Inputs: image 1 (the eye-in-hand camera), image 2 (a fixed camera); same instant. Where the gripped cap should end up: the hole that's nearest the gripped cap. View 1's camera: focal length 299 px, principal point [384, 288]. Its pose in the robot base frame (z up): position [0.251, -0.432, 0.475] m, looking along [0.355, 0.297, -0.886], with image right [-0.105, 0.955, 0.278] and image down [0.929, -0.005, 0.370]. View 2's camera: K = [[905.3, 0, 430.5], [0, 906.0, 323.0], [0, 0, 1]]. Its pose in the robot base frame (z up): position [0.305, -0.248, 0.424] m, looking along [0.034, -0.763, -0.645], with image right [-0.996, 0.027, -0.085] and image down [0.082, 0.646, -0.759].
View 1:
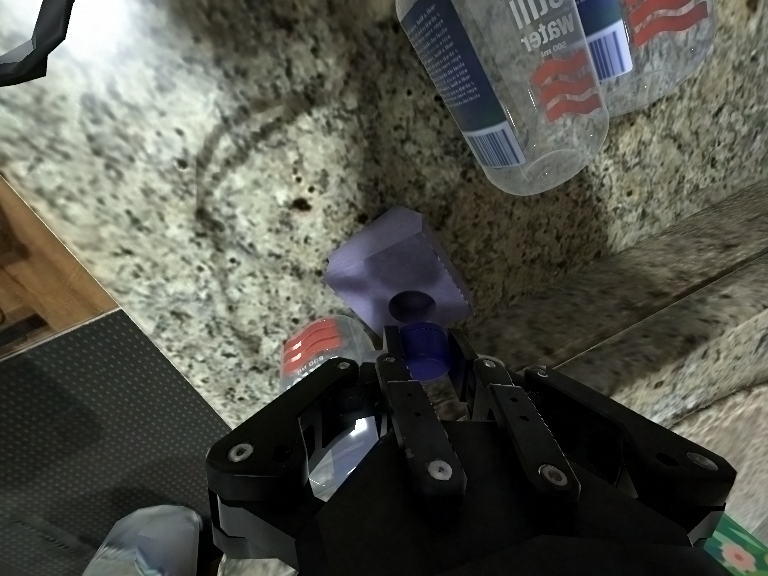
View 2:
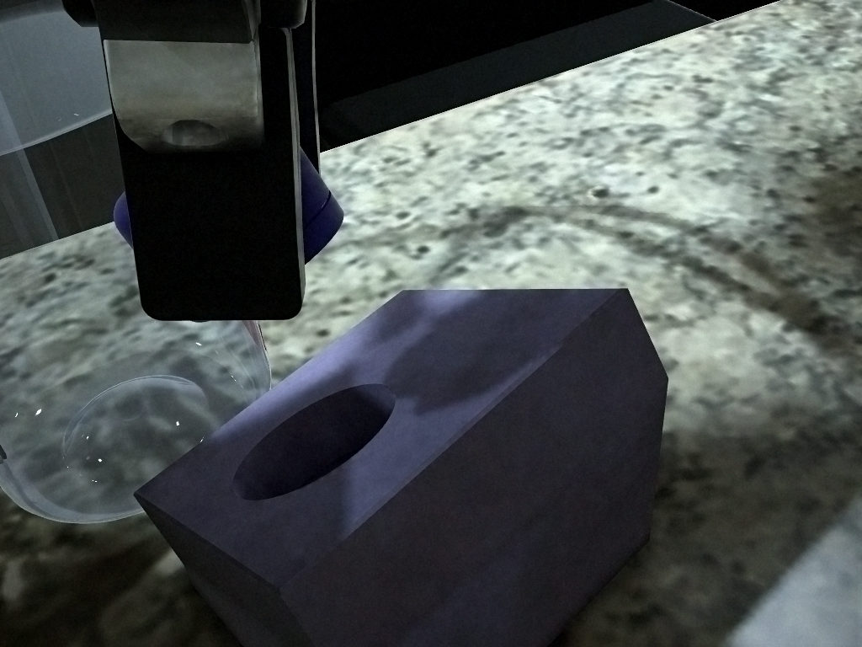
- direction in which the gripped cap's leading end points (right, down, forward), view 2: [0.51, 0.77, 0.38]
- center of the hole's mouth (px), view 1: [412, 308]
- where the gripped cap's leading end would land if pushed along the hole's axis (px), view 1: [420, 298]
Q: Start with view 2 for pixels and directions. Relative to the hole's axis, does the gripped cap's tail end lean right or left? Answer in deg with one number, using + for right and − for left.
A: -5
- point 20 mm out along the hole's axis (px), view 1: [411, 331]
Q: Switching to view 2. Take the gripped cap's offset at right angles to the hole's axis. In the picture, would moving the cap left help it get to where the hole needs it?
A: Yes
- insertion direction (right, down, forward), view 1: [0.08, -0.67, 0.74]
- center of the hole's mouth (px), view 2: [313, 438]
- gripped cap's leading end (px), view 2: [266, 264]
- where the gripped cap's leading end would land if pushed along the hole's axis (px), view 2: [363, 425]
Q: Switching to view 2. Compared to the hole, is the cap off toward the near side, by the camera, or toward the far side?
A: Toward the near side, 7 mm.
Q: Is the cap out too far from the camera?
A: No
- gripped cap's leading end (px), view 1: [420, 337]
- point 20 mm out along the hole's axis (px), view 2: [254, 343]
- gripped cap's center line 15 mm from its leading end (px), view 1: [422, 361]
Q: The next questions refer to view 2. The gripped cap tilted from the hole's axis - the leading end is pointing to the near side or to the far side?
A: far side
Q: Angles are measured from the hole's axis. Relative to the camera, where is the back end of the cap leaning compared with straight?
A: Toward the camera
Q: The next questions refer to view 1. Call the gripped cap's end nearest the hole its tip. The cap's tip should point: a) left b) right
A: b
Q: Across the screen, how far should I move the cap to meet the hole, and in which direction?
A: 5 mm to the left
